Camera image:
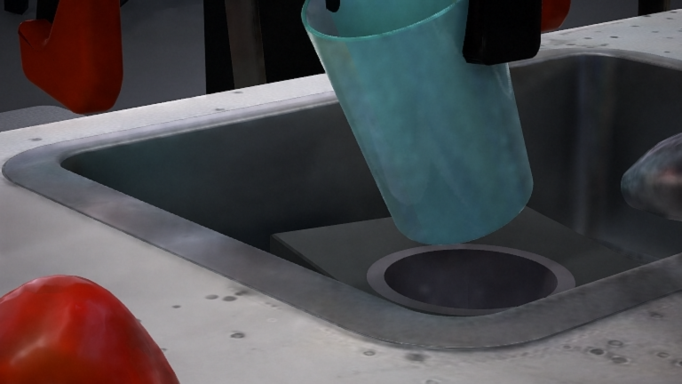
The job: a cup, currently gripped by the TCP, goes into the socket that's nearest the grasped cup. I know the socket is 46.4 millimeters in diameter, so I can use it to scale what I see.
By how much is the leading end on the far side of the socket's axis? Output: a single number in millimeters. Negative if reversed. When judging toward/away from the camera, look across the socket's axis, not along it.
6.6
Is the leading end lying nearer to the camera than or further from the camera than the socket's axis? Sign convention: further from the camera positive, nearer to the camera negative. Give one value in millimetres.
6.6
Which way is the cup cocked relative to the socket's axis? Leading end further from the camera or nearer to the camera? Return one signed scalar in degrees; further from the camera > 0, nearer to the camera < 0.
18
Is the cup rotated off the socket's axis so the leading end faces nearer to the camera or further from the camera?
Further
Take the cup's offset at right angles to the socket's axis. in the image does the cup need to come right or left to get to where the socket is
right
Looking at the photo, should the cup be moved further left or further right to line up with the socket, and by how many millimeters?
Further right, 2.4 mm
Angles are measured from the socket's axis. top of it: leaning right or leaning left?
left
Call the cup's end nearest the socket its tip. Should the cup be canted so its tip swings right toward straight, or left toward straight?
Left
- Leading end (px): (463, 201)
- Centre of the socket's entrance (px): (470, 277)
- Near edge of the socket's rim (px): (469, 309)
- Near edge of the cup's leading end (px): (469, 243)
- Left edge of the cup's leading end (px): (394, 217)
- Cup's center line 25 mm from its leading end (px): (437, 124)
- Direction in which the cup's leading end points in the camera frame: [0.31, 0.79, 0.52]
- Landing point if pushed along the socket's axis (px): (461, 269)
